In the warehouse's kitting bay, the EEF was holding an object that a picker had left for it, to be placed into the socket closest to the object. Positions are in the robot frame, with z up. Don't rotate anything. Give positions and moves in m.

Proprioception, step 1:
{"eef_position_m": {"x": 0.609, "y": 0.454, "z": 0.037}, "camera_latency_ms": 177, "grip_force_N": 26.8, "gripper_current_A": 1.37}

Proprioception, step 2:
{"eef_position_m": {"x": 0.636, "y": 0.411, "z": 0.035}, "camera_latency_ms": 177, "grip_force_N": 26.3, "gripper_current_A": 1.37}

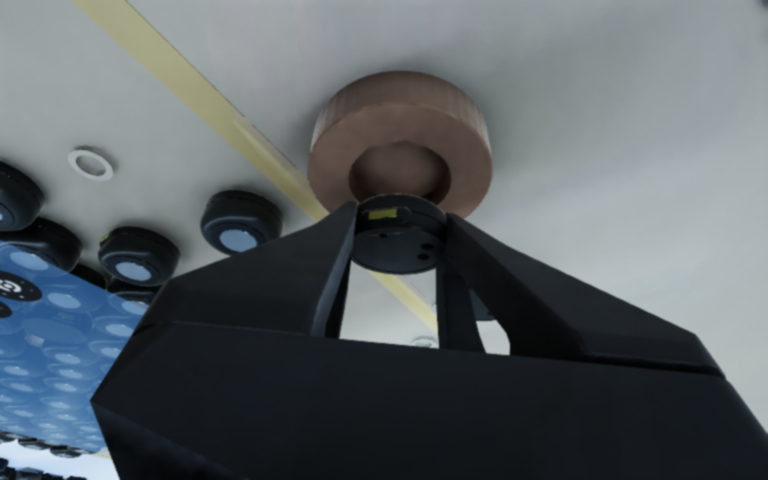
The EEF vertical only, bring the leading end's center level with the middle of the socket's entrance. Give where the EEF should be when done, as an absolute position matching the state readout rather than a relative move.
{"x": 0.636, "y": 0.411, "z": 0.024}

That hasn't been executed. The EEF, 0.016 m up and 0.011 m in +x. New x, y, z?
{"x": 0.647, "y": 0.411, "z": 0.051}
